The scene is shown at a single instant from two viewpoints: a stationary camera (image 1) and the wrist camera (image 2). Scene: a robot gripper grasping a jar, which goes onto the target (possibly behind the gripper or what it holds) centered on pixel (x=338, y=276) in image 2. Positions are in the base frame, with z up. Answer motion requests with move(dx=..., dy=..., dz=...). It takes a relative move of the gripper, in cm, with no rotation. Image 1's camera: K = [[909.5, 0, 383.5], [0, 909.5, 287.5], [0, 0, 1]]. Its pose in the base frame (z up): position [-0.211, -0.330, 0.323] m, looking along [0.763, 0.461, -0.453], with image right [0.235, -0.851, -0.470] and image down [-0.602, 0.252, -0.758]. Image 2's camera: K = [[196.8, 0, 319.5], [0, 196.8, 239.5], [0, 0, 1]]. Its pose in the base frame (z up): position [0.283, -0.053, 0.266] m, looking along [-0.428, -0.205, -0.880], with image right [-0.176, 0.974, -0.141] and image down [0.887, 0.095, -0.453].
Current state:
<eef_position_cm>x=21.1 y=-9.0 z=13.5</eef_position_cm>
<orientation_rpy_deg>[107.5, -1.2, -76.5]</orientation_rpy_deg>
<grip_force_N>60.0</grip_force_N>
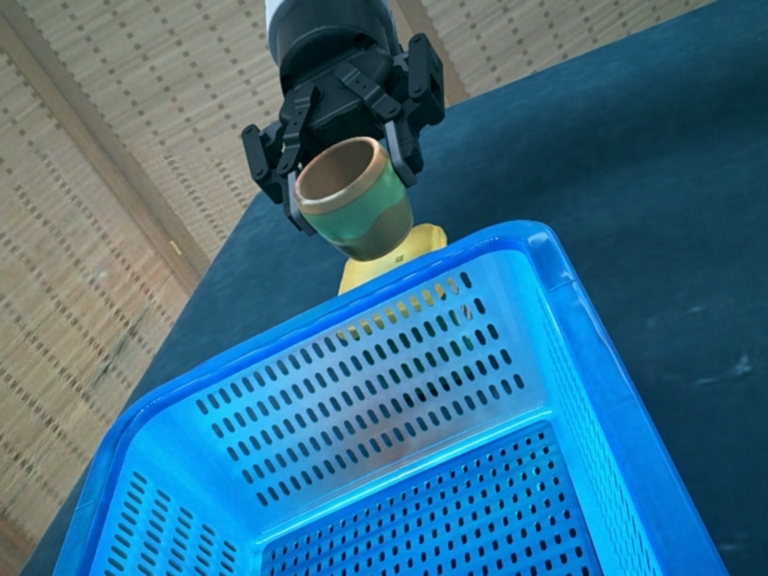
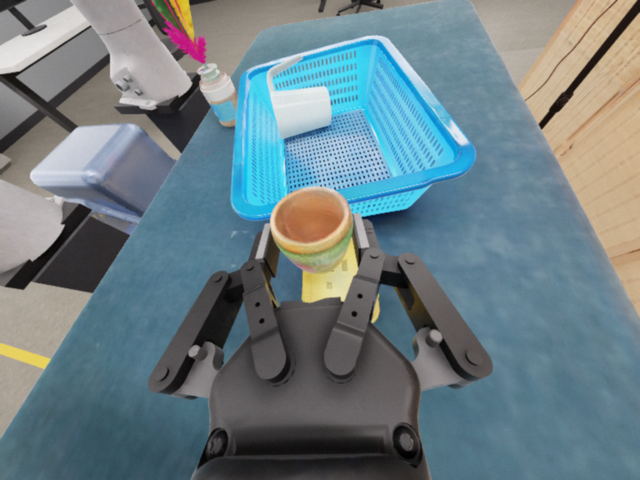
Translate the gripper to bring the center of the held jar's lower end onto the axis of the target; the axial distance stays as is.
move(dx=1.2, dy=1.7, dz=0.0)
